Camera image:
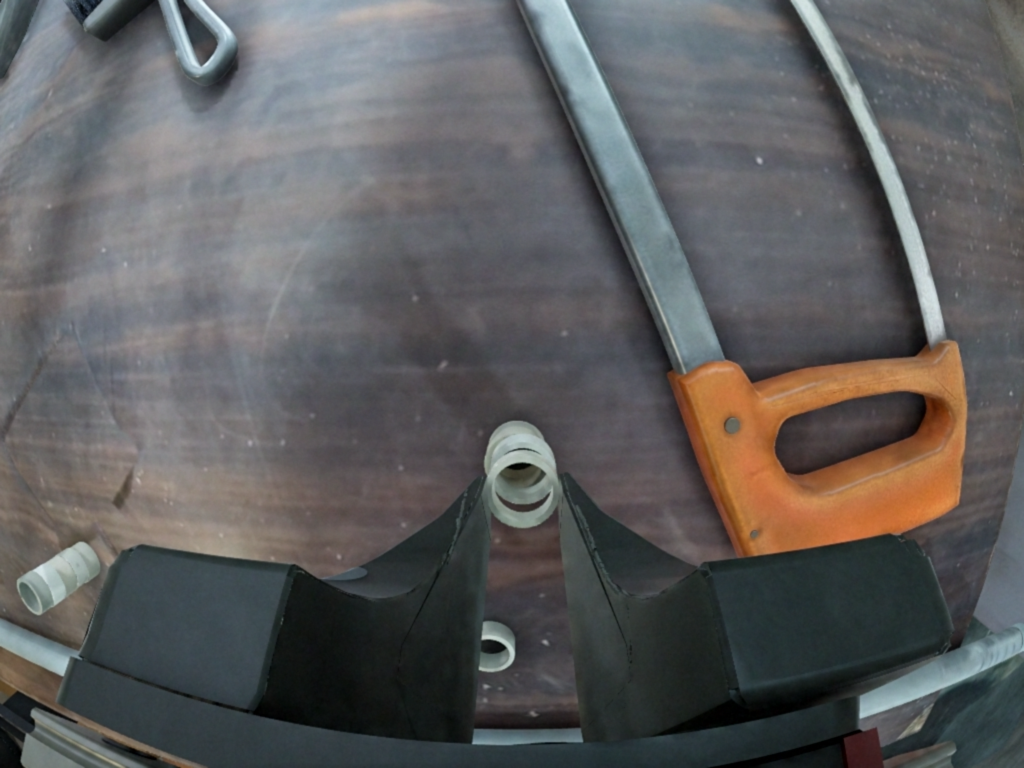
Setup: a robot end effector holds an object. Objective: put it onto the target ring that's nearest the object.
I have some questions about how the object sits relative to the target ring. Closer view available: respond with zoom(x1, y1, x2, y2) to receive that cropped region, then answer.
zoom(450, 410, 590, 550)
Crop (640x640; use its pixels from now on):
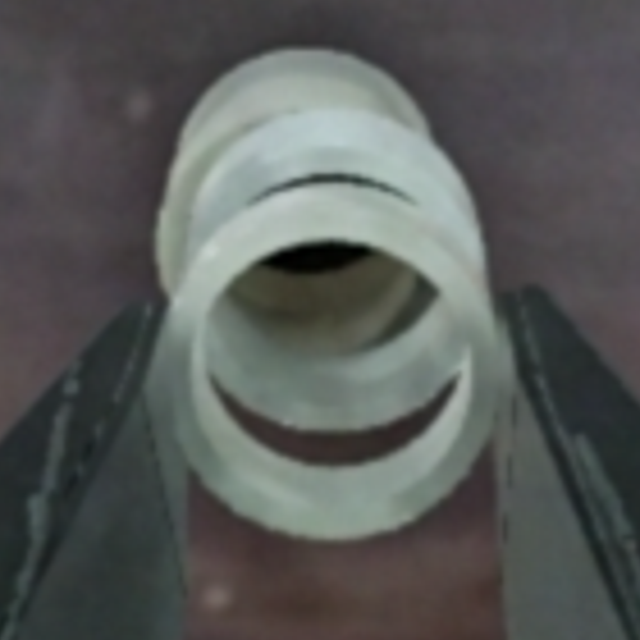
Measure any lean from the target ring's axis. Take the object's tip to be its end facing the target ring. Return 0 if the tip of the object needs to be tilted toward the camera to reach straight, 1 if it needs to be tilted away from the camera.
0
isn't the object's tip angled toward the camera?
no
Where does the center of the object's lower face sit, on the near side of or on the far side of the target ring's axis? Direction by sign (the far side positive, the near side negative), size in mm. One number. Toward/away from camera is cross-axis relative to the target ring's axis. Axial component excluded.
0.5
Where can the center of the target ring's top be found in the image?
(333, 291)
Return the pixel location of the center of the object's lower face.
(334, 342)
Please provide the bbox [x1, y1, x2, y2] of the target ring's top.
[180, 144, 487, 433]
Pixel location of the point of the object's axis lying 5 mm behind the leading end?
(332, 359)
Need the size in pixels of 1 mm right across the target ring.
14.6
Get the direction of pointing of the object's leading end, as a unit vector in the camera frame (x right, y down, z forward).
[0.04, -0.02, 1.00]
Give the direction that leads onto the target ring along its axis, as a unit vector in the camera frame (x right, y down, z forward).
[0.02, -0.17, 0.99]
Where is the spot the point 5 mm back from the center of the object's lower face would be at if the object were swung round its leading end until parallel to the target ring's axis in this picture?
(334, 370)
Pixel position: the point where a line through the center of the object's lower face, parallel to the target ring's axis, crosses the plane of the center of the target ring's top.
(334, 298)
